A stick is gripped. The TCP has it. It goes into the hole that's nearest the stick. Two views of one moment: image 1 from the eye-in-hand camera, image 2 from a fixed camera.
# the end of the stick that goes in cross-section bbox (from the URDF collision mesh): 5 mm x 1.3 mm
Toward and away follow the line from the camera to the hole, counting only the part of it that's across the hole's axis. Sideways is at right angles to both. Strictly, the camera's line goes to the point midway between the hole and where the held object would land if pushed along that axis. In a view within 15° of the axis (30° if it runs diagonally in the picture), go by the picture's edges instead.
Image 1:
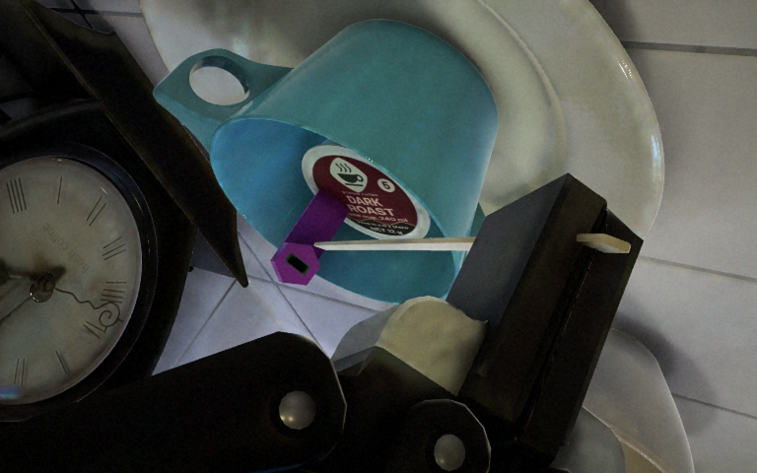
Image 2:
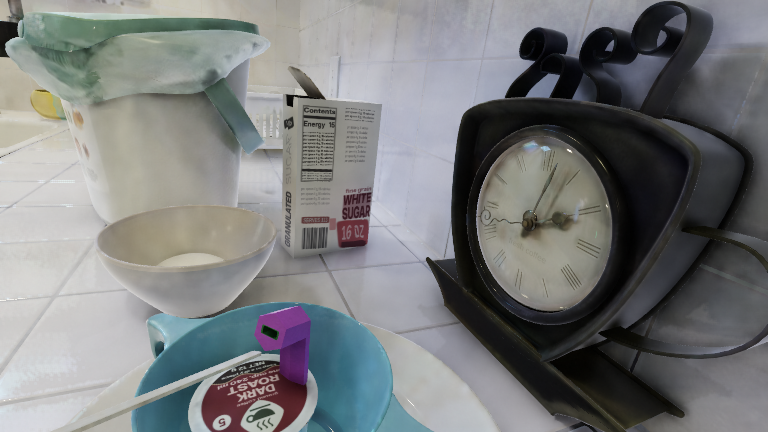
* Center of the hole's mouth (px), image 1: [297, 263]
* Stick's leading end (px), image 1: [320, 246]
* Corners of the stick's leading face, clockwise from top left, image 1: [314, 242], [328, 246], [326, 250], [313, 245]
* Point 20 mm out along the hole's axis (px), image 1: [304, 264]
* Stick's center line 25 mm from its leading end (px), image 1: [338, 246]
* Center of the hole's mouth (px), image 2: [269, 332]
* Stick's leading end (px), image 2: [257, 352]
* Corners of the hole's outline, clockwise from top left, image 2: [264, 325], [277, 331], [275, 339], [262, 332]
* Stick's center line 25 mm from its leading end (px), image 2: [198, 377]
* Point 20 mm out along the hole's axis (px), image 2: [229, 346]
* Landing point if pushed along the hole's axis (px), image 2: [258, 352]
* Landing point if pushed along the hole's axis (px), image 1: [320, 246]
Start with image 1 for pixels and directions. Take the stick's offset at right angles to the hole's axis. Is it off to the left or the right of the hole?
right
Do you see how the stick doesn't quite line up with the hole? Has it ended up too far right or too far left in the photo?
It's ended up too far right.
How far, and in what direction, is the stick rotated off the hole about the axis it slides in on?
19 degrees counterclockwise
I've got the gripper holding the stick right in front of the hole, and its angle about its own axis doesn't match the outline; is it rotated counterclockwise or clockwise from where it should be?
It's rotated 19° counterclockwise from where it should be.
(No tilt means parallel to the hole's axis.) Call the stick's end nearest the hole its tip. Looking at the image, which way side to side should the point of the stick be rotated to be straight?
Right
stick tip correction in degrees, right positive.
5
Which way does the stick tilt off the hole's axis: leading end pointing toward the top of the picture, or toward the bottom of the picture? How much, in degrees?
0°
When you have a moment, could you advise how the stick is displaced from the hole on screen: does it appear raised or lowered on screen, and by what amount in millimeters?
Raised, 5.8 mm
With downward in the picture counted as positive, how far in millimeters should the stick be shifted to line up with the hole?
+5.8 mm
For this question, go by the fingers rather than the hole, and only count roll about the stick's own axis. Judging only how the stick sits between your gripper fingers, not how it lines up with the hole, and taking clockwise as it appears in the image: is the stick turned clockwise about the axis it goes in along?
No
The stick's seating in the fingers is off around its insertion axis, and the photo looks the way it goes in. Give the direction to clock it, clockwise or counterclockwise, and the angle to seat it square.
clockwise, 16°
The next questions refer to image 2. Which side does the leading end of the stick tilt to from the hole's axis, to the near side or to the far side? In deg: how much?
5° to the near side
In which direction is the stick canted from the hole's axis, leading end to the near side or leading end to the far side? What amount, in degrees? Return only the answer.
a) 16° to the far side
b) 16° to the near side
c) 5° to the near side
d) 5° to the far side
c
